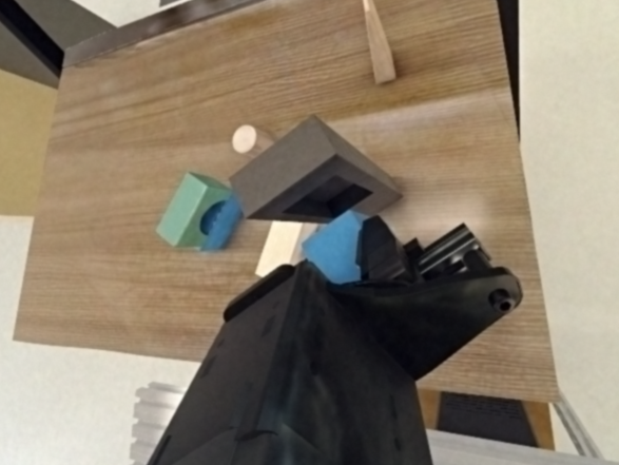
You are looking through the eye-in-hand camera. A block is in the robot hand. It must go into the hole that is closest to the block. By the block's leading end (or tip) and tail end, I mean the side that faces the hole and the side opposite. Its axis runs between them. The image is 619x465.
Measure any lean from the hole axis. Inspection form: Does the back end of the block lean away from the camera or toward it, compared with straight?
The back end leans 5° toward the camera.
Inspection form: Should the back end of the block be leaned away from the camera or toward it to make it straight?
The back end should be leaned 5° away from the camera.
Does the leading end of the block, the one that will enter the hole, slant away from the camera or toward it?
away
